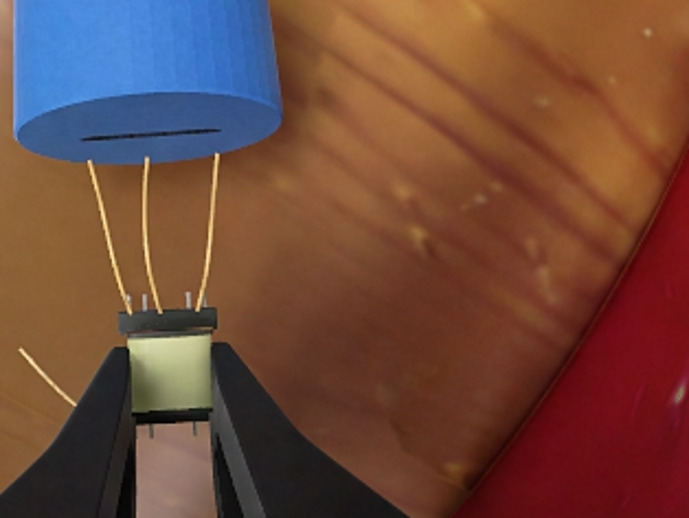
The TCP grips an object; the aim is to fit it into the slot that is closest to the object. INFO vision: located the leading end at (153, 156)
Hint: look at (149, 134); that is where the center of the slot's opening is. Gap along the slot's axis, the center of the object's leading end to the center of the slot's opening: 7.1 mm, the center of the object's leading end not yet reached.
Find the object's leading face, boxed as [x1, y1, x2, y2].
[90, 152, 216, 160]
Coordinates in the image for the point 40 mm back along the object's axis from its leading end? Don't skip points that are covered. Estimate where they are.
(165, 392)
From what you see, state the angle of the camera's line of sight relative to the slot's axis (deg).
75.1°
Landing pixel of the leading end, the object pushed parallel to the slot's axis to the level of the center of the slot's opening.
(150, 116)
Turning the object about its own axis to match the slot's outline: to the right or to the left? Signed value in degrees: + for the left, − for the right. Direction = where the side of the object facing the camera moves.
1.3
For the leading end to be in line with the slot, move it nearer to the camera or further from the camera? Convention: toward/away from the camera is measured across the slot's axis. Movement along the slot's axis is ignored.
further
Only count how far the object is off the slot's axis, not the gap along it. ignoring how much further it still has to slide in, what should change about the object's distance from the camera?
make it farther
